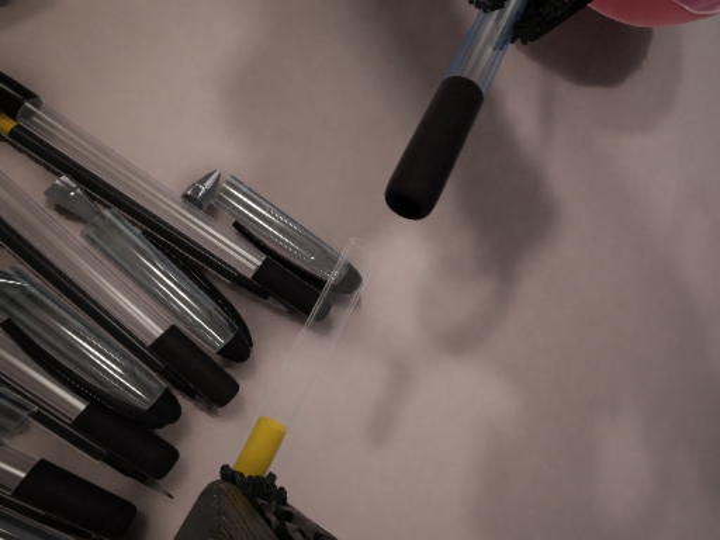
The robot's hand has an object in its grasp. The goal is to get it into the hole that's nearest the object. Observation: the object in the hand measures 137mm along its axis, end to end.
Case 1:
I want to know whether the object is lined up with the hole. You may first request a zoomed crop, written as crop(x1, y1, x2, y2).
crop(210, 130, 510, 430)
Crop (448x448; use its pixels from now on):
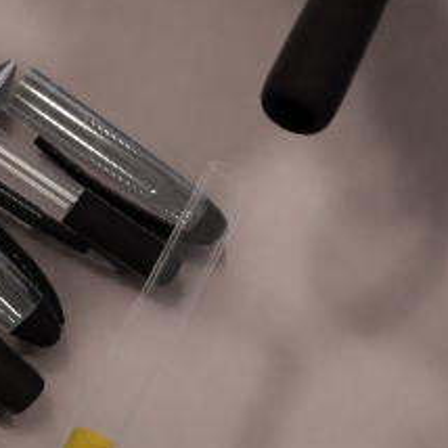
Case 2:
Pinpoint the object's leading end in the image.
(232, 174)
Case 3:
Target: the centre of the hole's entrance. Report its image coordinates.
(292, 113)
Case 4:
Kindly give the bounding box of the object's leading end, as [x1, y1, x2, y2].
[209, 161, 254, 186]
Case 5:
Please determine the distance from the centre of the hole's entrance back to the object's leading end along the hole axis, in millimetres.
11 mm
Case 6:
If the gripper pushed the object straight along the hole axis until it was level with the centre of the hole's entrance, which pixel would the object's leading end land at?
(272, 95)
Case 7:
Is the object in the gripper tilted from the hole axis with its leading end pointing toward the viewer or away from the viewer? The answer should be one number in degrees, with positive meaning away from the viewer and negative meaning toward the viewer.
-8
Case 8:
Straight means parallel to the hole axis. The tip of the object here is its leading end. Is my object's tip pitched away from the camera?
No.
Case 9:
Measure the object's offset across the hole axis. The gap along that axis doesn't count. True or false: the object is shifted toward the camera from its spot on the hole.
True
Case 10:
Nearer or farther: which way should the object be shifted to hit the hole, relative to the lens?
Farther
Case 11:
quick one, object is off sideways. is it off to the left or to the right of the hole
to the left
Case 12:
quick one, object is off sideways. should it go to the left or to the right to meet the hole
to the right
